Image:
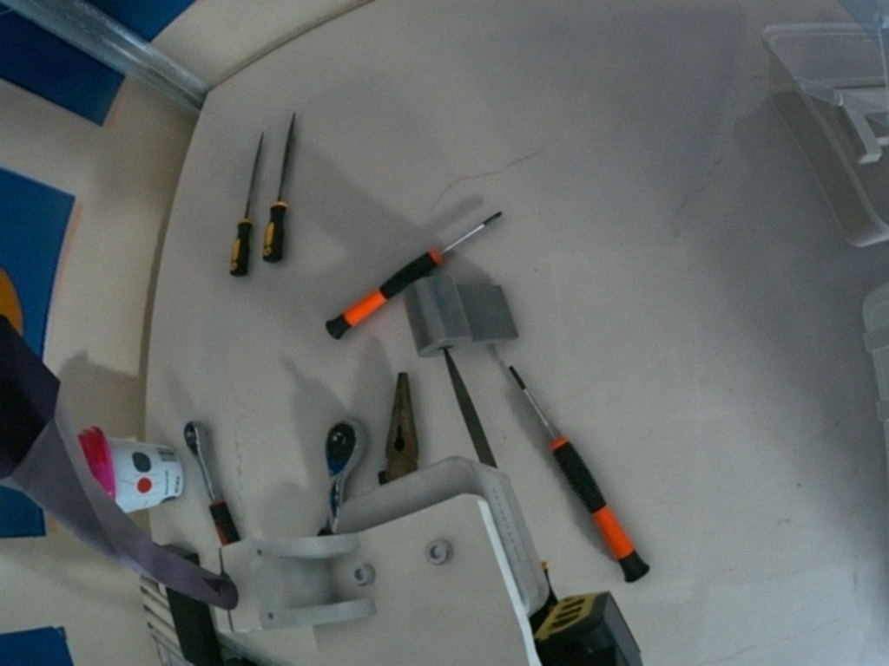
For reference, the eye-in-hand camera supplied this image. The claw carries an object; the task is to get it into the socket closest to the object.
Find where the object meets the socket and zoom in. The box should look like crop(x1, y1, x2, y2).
crop(390, 330, 490, 430)
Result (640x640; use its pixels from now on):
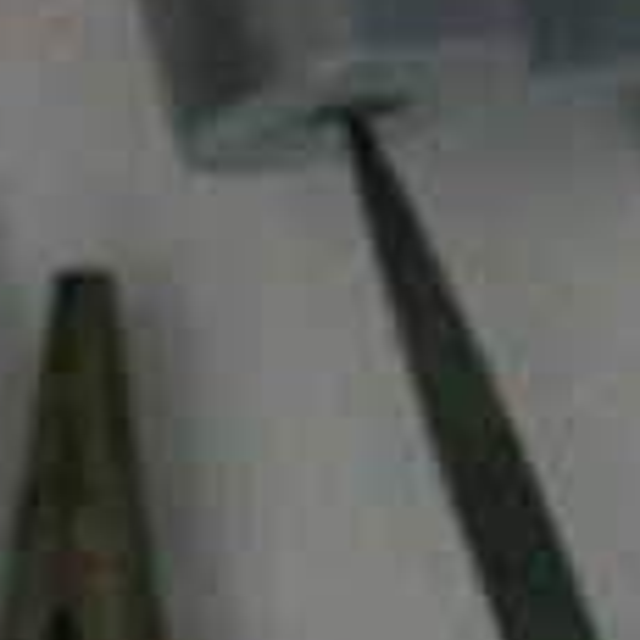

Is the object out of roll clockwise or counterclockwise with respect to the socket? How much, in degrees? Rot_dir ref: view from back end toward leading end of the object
Can't tell exactly from this view: probably between 20° clockwise and 13° counterclockwise. I'd look again from closer, or from another side.

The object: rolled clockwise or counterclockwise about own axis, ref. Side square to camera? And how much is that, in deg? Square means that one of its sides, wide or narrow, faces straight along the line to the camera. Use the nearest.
Hard to tell from this view: somewhere between 65° clockwise and 31° clockwise. I'd look again from closer, or from another side.

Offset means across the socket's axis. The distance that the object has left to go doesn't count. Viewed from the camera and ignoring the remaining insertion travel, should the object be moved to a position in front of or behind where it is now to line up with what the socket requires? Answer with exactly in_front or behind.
behind

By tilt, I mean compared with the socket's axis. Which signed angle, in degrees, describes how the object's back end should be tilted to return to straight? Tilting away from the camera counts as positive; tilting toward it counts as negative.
+9°

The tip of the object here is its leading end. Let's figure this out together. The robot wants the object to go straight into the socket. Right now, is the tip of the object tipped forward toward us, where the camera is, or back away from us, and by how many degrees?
Back away from us, 9 degrees.

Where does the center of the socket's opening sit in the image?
(356, 111)

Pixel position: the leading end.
(354, 121)

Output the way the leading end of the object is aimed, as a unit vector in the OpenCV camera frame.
[-0.32, -0.84, 0.43]

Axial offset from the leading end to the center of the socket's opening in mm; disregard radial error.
2.3 mm

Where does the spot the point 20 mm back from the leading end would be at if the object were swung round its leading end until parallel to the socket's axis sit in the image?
(424, 358)

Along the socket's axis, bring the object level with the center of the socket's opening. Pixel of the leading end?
(346, 95)
